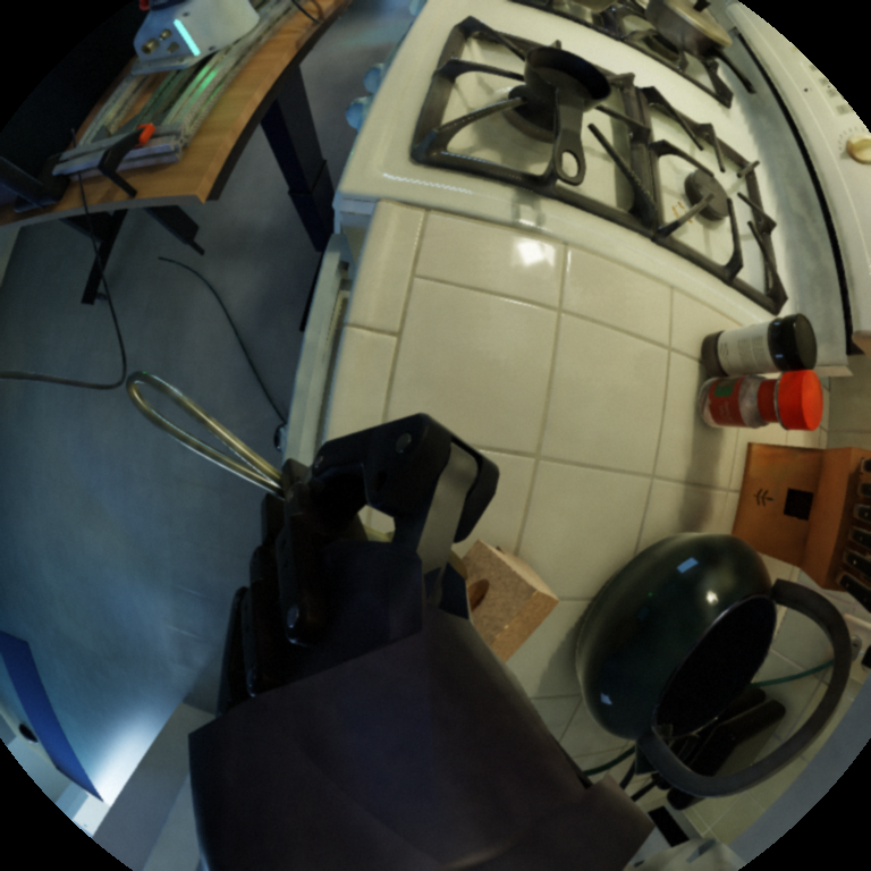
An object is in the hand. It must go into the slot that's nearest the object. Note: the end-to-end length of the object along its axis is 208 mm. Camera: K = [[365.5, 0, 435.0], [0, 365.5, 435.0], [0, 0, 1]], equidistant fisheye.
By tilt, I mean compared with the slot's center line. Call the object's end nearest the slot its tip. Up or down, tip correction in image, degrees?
Up 3.3°
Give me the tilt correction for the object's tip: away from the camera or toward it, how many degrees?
Away from the camera, 20.0°
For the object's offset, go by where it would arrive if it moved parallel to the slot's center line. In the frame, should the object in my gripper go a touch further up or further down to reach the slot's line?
down
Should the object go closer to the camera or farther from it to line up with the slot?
Closer
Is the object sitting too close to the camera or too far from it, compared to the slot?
Too far
